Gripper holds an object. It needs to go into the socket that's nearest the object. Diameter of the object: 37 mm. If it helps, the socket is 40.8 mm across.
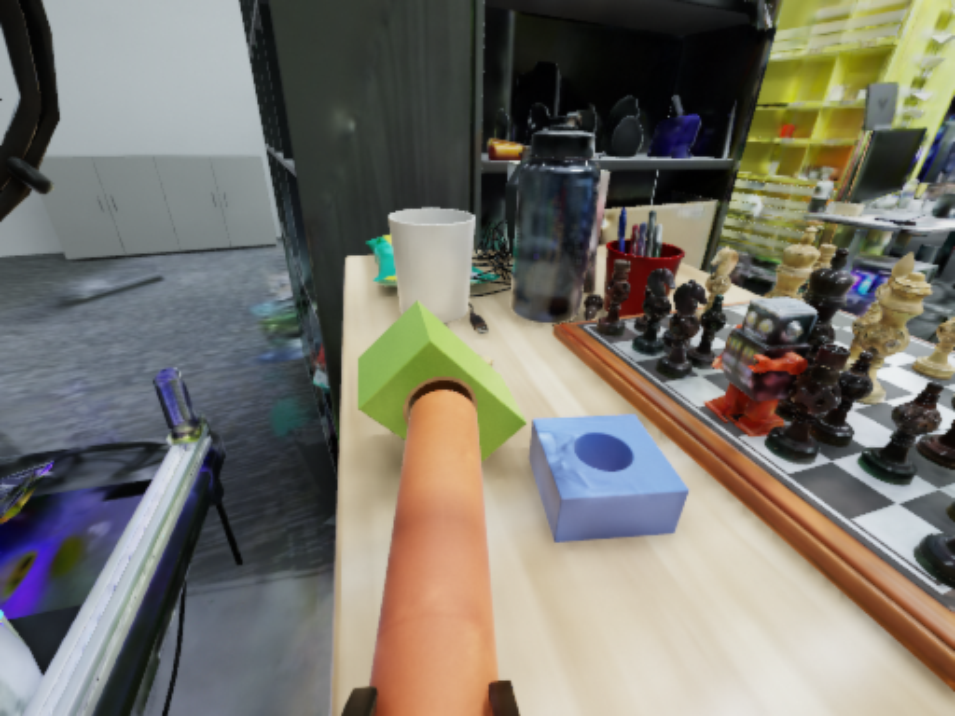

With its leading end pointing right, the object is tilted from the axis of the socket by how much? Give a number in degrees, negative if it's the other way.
10
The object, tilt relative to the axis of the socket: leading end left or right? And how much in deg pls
right, 10 deg
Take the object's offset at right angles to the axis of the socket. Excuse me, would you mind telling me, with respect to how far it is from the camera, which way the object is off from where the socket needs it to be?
Too near the camera
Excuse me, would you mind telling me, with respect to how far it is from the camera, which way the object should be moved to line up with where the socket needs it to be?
Farther from the camera
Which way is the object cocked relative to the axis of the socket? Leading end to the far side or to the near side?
far side
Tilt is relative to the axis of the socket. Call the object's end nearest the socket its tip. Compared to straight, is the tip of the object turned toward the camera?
No
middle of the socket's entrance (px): (440, 408)
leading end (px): (443, 418)
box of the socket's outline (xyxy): [407, 380, 472, 435]
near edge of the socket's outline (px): (433, 381)
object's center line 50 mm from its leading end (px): (441, 484)
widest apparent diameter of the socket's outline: 67 px
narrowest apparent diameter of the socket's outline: 54 px
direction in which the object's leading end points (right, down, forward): [-0.05, -0.47, 0.88]
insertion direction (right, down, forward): [-0.23, -0.47, 0.85]
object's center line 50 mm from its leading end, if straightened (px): (462, 483)
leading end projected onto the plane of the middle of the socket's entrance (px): (436, 392)
